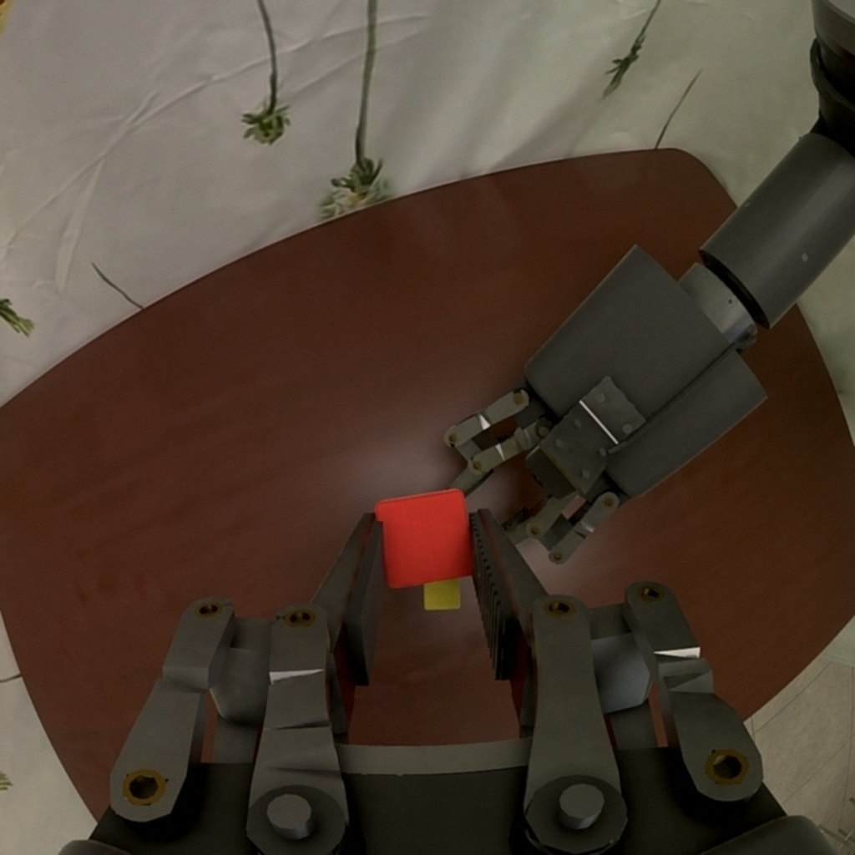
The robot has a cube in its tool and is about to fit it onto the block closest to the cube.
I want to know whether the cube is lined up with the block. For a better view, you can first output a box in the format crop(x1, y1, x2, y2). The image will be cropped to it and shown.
crop(280, 420, 540, 680)
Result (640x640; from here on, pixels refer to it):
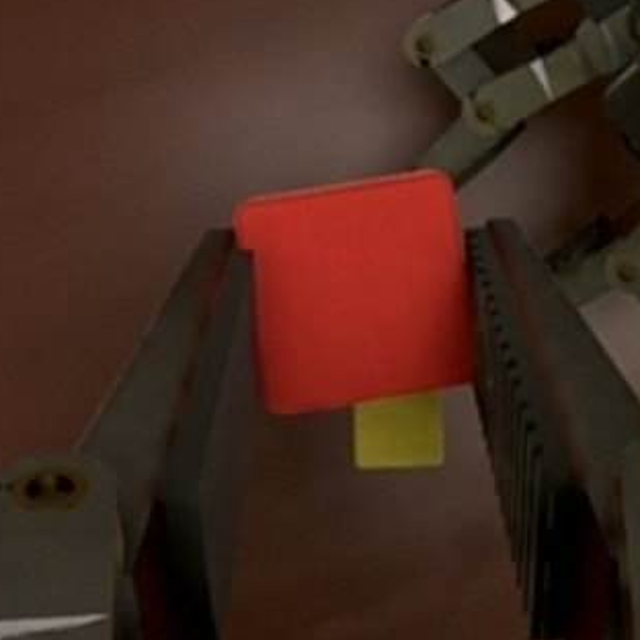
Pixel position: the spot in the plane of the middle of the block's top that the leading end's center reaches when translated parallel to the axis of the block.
(358, 281)
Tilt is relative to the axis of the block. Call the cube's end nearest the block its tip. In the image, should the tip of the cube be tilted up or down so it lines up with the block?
down
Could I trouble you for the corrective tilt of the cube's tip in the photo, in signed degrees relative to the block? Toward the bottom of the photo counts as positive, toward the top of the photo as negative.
+3°
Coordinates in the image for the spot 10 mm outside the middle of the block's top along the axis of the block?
(398, 390)
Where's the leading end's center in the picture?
(358, 282)
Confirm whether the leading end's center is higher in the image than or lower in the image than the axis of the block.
Higher
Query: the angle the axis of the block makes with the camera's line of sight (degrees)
9
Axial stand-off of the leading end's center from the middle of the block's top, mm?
Hard to tell when looking along the axis: probably 0 to 13 mm. A look from the side would help.
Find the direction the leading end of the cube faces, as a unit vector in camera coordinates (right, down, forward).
[0.00, 0.13, 0.99]
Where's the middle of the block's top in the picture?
(396, 379)
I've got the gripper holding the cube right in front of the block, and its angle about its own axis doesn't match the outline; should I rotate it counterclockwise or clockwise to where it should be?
Rotate it 7° clockwise.
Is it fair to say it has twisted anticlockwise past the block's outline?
Yes
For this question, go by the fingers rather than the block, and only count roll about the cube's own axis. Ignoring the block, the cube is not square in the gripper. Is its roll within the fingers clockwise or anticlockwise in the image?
Anticlockwise
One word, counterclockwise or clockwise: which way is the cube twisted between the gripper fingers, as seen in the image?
counterclockwise
